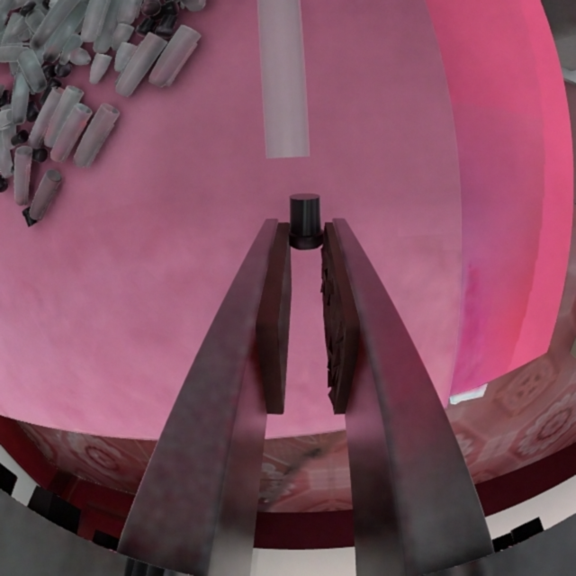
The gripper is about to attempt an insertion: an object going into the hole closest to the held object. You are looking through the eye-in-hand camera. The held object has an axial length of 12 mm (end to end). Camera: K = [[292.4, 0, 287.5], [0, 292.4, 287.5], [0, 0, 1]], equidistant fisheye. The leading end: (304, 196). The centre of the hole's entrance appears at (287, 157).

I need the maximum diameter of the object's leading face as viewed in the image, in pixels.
31
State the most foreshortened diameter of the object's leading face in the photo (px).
6
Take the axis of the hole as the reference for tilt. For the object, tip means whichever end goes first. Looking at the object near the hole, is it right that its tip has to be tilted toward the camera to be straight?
No
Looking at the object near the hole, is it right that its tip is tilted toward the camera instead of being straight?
Yes
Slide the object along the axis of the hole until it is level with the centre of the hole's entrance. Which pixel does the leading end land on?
(302, 156)
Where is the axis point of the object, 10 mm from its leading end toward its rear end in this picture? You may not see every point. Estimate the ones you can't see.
(305, 237)
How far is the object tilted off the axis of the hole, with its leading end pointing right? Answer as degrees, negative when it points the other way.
0
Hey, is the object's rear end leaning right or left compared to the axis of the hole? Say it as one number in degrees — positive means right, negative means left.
0
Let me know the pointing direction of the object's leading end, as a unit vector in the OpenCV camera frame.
[-0.05, -0.87, -0.50]
